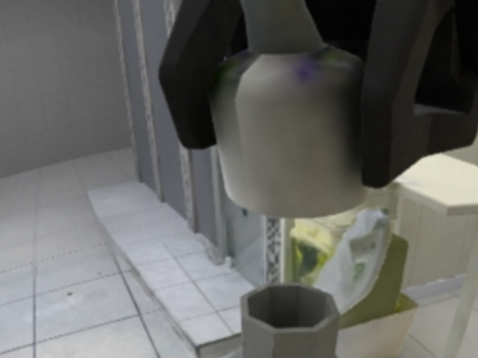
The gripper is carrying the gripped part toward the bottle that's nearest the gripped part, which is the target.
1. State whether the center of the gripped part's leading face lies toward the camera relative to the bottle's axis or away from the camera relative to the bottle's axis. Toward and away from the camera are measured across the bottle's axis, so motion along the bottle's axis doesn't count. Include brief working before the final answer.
Bottom at (298, 179), bottle at (289, 305)
Gap along the axis ≈ 24.2 mm
Pushed straight on, it lands at (295, 301)
Its miss has a component of 3.6 px away from the camera
Scale that way ≈ 2.61 px/mm
Offset = 3.6 / 2.61 = 1.4 mm
So: Away
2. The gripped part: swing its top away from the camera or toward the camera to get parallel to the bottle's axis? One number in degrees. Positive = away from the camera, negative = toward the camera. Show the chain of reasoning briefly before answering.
If it were straight, the gripped part would be seen about 76° from end-on
It's seen about 62° from end-on
Its top leans 76 - 62 = 14° toward the camera, so its bottom points away from the camera
So: 14
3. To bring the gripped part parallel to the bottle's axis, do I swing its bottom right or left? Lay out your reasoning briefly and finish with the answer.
Bottom at (298, 179)
20 mm back along its center line: (289, 65)
If it were straight, that would be at (296, 62)
The difference has a component of 7.1 px left
At about 6.66 px/mm, that's 7.1 / 6.66 = 1.1 mm
Its top leans asin(1.1 / 20) = 3° that way, so its bottom points right
So: Left
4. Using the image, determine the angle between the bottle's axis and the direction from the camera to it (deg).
59°
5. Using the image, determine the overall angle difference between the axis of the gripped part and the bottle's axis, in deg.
14°
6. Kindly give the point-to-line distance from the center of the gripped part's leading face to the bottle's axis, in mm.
1.8 mm
